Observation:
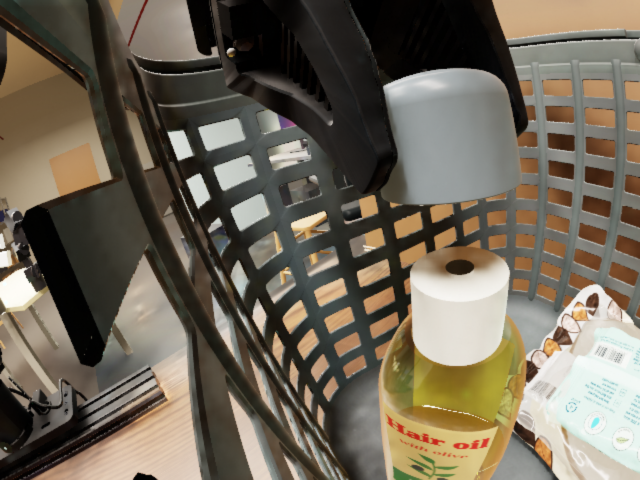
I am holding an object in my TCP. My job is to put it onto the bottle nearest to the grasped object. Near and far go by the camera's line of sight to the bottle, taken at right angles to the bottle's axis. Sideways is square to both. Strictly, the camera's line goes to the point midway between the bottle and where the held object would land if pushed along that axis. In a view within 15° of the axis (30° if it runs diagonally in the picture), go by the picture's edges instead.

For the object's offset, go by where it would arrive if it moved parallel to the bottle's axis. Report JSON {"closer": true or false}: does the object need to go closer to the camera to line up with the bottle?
{"closer": false}
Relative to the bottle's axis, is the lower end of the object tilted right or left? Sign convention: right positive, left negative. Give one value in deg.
3
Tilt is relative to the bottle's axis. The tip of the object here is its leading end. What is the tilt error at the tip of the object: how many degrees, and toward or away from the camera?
3° toward the camera
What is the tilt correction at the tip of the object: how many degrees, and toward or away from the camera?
3° away from the camera
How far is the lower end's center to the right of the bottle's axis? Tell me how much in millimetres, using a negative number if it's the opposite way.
-1.4
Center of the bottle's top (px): [460, 266]
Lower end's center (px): [451, 184]
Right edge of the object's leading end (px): [520, 177]
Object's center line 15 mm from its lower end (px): [440, 121]
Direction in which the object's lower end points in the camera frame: [0.24, 0.92, 0.31]
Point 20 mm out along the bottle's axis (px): [457, 194]
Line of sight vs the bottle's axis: 59 degrees
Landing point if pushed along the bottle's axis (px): [455, 268]
